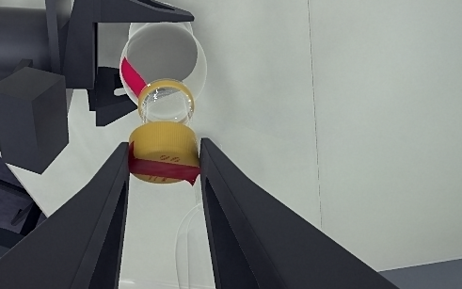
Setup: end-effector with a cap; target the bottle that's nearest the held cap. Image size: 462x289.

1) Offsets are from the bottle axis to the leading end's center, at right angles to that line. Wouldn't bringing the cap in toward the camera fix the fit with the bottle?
No
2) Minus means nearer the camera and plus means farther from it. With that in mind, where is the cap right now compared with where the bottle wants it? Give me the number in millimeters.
-5 mm
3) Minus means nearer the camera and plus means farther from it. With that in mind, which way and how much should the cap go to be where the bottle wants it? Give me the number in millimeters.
+5 mm
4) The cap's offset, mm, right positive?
-3 mm
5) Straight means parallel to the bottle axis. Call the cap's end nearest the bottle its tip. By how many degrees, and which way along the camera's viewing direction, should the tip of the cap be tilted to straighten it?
16° away from the camera
